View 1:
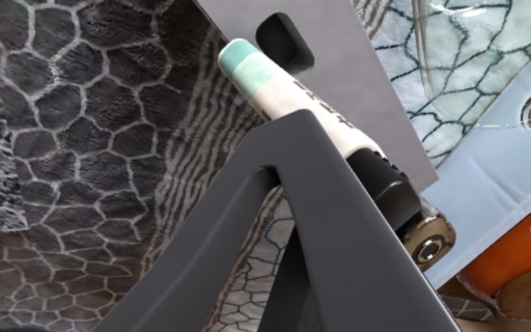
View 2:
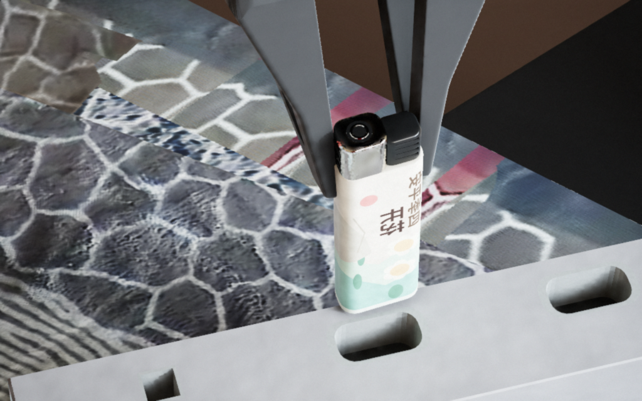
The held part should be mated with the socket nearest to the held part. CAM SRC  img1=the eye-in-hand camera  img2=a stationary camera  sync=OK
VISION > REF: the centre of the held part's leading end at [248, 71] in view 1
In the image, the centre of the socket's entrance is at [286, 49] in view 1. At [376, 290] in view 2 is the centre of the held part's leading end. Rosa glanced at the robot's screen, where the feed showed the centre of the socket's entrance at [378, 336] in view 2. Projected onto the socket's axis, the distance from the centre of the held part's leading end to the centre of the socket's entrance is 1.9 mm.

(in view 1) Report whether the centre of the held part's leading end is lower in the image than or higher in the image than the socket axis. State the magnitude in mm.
5.4 mm lower
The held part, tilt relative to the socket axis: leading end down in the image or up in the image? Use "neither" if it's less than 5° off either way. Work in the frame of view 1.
neither
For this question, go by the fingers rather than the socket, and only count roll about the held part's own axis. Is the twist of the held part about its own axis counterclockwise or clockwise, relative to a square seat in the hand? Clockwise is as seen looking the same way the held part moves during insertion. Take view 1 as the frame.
Counterclockwise
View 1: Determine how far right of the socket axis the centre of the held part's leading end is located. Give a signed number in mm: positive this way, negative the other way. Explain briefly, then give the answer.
Leading end at [248, 71], socket at [286, 49]
Gap along the axis ≈ 1.9 mm
Pushed straight in, it lands at [246, 69]
Its miss has a component of 39.6 px left
Scale that way ≈ 2.92 px/mm
Offset = 39.6 / 2.92 = 13.6 mm
Answer: -13.6
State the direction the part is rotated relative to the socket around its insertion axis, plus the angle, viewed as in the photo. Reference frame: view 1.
counterclockwise, 3°
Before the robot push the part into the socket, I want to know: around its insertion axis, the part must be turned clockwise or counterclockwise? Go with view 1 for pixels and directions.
Clockwise
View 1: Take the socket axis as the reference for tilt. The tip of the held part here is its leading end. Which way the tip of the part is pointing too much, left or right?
It points too much to the left.
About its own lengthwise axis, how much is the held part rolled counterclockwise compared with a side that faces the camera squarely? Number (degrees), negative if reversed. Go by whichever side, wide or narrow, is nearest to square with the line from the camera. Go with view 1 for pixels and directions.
-4
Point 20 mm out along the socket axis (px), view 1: [310, 68]
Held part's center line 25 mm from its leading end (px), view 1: [279, 101]
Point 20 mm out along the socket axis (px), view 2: [381, 296]
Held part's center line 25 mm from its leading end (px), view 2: [377, 243]
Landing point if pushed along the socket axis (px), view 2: [376, 293]
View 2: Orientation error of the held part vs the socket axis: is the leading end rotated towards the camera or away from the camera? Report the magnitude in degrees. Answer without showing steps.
3° away
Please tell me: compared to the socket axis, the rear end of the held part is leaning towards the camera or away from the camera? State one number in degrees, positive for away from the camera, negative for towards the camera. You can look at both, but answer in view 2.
-3
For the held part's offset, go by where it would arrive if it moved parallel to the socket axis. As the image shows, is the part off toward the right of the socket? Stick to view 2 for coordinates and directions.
No
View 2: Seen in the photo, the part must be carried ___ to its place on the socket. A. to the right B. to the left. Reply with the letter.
A
